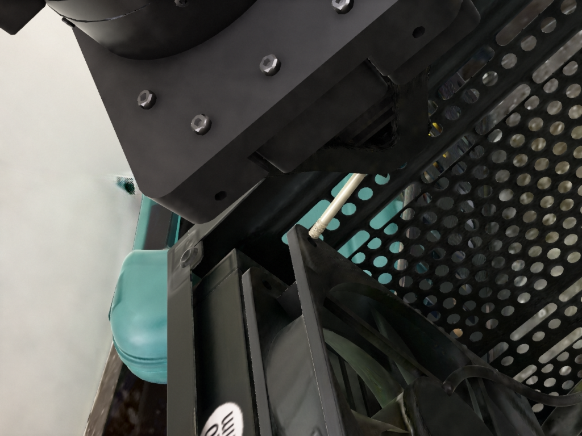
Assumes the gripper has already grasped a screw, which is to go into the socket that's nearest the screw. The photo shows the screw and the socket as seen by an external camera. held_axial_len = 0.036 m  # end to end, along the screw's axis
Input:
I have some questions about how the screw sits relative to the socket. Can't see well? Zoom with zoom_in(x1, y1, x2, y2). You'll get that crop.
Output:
zoom_in(280, 150, 400, 270)
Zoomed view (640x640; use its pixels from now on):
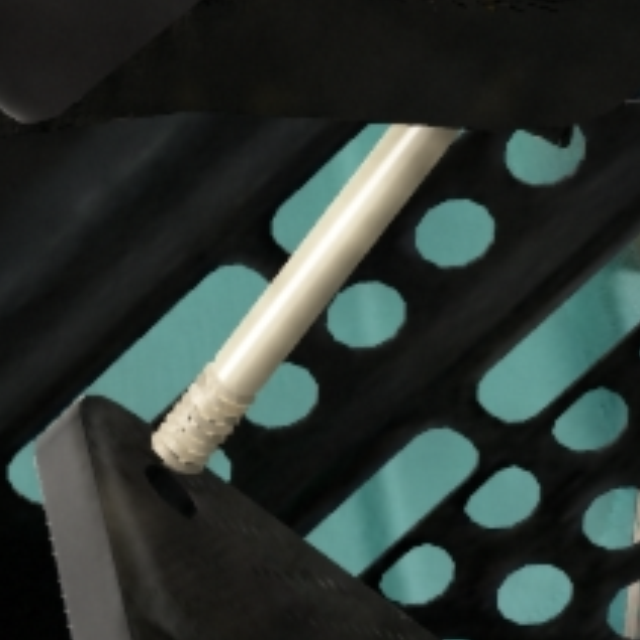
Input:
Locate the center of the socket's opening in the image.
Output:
(170, 491)
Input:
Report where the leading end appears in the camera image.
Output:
(172, 458)
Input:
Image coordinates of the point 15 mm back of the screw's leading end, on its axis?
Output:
(315, 271)
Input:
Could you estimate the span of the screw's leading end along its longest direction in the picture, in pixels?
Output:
60 px
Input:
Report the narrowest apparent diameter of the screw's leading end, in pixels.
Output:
29 px
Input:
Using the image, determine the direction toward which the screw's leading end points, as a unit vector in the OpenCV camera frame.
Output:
[-0.52, 0.71, 0.48]
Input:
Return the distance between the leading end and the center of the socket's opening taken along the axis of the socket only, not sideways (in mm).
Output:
2.8 mm
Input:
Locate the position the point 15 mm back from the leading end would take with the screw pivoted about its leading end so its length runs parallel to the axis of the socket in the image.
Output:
(359, 286)
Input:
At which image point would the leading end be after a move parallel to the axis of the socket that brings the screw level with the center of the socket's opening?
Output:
(138, 489)
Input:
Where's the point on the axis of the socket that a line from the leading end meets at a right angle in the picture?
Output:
(204, 460)
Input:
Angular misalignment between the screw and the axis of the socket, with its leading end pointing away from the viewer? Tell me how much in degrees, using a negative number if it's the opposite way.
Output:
12
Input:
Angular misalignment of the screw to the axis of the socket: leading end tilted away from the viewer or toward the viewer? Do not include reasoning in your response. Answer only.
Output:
away
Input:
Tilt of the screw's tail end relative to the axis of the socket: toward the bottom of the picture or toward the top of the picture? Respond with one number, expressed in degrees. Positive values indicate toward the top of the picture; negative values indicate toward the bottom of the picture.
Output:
9
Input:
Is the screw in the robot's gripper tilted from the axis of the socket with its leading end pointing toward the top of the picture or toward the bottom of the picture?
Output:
down
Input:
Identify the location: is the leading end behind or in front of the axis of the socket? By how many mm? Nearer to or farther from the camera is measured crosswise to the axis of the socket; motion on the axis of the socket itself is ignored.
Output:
in front, 4.2 mm
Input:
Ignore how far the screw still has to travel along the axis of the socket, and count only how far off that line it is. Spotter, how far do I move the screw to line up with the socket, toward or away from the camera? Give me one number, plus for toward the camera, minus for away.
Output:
-4.2 mm
